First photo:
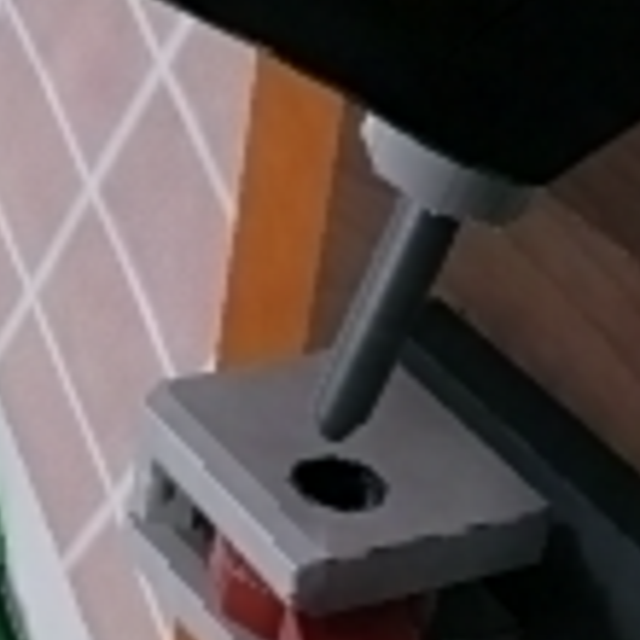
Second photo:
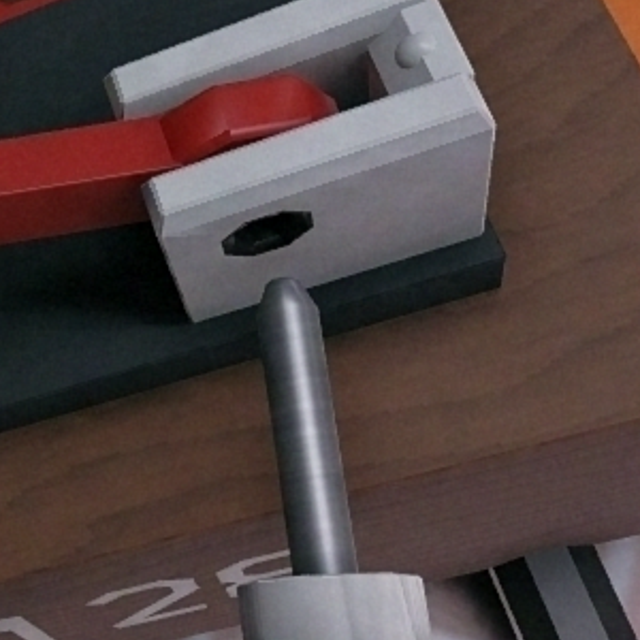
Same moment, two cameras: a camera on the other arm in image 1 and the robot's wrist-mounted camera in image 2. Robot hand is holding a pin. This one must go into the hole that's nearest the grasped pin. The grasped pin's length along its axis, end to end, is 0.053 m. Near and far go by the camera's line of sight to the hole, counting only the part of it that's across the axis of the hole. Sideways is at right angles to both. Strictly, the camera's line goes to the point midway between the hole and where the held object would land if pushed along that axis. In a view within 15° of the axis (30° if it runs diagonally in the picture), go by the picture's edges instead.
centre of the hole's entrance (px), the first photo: (338, 484)
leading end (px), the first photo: (328, 432)
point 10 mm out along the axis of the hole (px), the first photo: (358, 380)
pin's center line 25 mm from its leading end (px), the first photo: (443, 183)
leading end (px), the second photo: (282, 280)
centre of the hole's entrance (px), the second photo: (266, 233)
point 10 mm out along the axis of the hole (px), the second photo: (304, 330)
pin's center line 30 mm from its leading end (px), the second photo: (333, 627)
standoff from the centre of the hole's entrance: 6 mm
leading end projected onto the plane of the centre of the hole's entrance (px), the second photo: (260, 224)
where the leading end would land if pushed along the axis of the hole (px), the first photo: (317, 491)
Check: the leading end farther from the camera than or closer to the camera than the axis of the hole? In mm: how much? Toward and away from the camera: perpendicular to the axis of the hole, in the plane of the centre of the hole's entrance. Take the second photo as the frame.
closer, 2 mm
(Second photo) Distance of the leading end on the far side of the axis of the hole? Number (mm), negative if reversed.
-2
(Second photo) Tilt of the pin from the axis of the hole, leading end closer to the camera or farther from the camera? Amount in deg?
closer, 6°
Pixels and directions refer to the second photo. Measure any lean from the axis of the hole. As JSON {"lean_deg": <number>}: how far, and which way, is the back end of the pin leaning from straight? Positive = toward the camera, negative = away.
{"lean_deg": -6}
